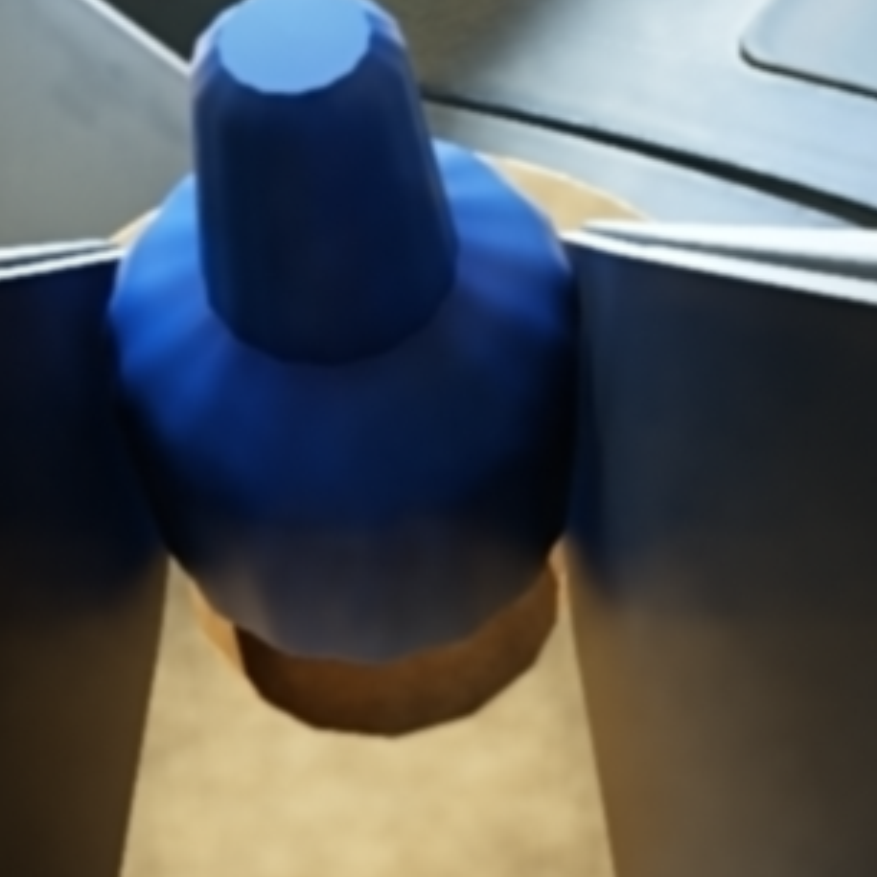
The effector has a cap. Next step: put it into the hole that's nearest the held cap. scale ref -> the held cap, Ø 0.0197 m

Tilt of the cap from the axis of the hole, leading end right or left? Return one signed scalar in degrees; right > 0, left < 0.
-2
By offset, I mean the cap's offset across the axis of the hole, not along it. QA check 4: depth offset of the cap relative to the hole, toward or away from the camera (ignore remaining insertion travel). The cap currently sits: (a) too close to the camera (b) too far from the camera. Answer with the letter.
a
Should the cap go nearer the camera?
No
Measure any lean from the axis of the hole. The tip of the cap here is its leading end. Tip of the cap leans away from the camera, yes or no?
No
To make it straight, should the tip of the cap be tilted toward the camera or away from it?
The tip should be tilted 5° away from the camera.
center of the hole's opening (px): (377, 545)
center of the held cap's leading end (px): (363, 460)
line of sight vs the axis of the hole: 17°
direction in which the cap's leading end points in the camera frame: [0.06, 0.65, 0.76]
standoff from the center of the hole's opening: 0.022 m
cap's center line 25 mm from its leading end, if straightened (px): (293, 169)
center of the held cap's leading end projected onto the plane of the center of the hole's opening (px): (393, 577)
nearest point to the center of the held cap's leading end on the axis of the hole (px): (343, 418)
